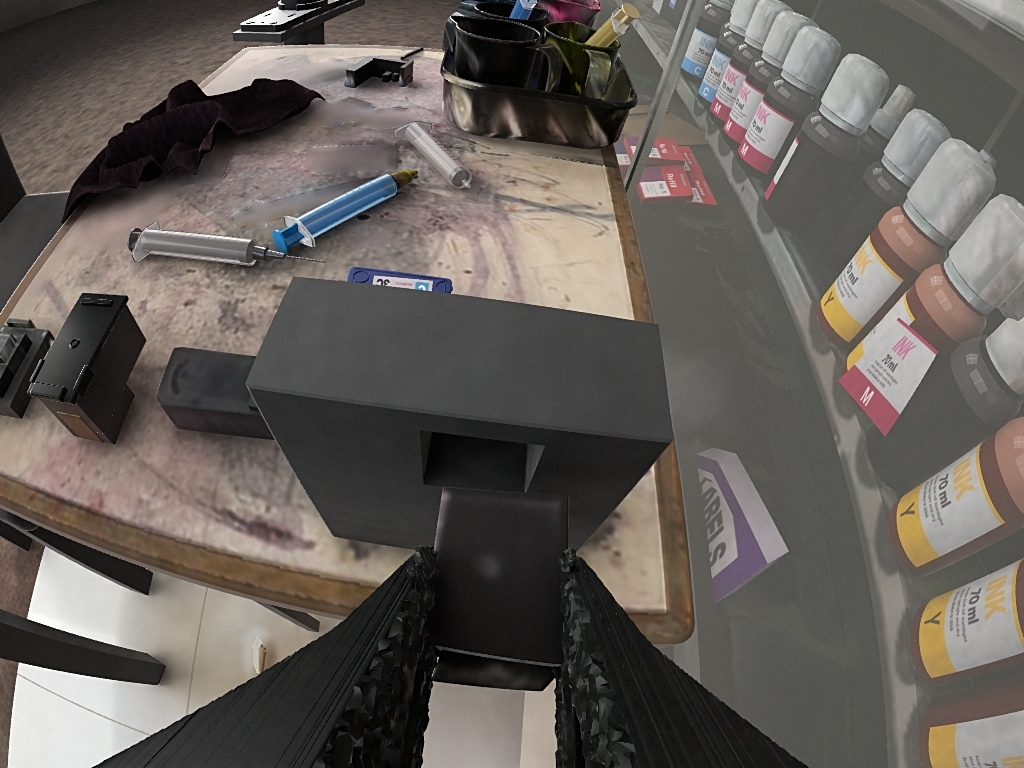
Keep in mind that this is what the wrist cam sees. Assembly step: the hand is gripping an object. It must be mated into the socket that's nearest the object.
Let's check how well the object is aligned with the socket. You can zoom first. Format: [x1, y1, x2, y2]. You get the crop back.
[350, 318, 800, 768]
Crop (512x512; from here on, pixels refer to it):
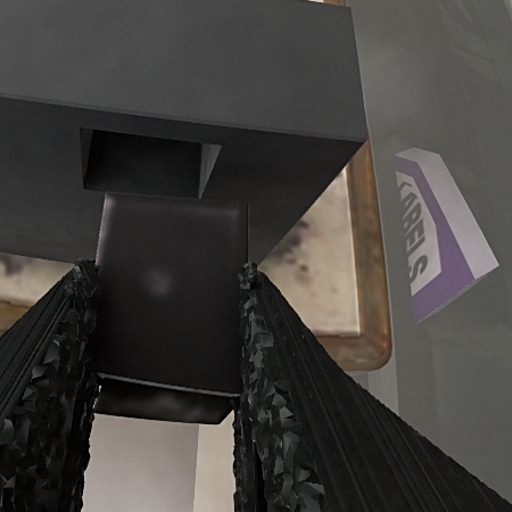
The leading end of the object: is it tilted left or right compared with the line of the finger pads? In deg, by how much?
right, 2 deg
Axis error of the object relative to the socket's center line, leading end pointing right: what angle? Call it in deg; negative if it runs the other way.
1
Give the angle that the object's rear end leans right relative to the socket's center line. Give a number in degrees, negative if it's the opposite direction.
-1
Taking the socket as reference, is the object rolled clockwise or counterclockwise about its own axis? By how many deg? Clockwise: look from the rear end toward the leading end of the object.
counterclockwise, 8 deg
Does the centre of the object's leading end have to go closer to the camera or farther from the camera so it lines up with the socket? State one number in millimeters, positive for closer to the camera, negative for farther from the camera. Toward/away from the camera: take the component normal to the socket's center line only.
-0.9
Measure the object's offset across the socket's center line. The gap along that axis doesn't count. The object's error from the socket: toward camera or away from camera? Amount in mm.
Toward camera, 0.9 mm.
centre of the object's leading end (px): (178, 222)
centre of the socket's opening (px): (145, 170)
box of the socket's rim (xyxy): [79, 127, 222, 203]
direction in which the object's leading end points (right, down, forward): [0.08, -0.83, 0.56]
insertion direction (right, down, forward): [0.07, -0.82, 0.57]
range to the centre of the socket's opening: 11.6 cm
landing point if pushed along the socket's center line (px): (182, 171)
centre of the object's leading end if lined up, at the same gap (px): (139, 220)
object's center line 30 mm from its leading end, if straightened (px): (165, 378)
